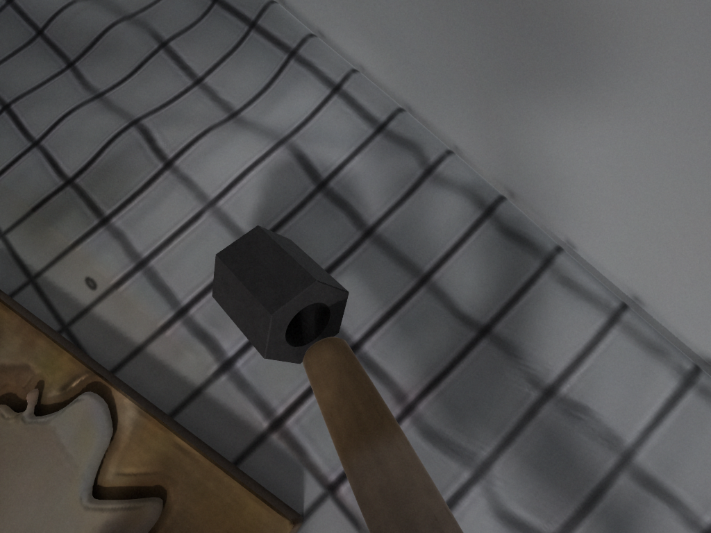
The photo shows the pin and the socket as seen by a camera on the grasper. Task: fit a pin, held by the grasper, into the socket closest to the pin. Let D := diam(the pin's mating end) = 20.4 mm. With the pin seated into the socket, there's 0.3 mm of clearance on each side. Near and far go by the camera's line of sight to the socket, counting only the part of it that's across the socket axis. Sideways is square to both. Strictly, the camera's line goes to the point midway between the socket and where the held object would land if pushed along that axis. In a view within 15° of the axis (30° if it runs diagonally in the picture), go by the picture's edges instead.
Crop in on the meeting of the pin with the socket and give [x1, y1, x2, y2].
[250, 210, 550, 510]
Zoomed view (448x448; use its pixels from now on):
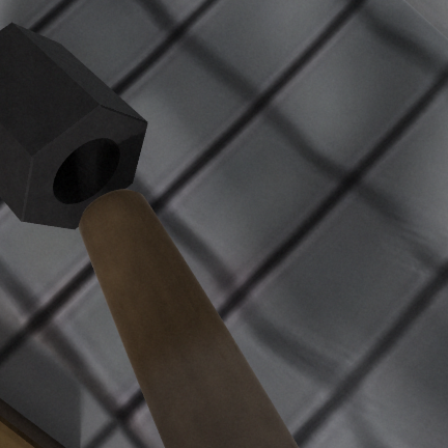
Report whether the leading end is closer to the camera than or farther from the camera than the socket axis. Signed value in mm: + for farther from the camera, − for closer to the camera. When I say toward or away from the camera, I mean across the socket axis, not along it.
0.2
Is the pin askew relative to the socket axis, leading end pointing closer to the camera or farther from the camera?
Closer
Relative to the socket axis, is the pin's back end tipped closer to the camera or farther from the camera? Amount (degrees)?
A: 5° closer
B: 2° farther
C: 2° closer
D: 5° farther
B
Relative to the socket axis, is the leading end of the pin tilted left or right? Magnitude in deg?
15° right
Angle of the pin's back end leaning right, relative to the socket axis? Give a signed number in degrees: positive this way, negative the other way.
-15
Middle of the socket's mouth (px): [87, 171]
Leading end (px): [107, 205]
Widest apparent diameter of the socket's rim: 82 px
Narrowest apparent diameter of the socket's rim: 46 px
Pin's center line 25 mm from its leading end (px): [149, 289]
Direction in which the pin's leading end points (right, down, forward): [-0.43, -0.70, 0.57]
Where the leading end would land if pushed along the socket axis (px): [81, 177]
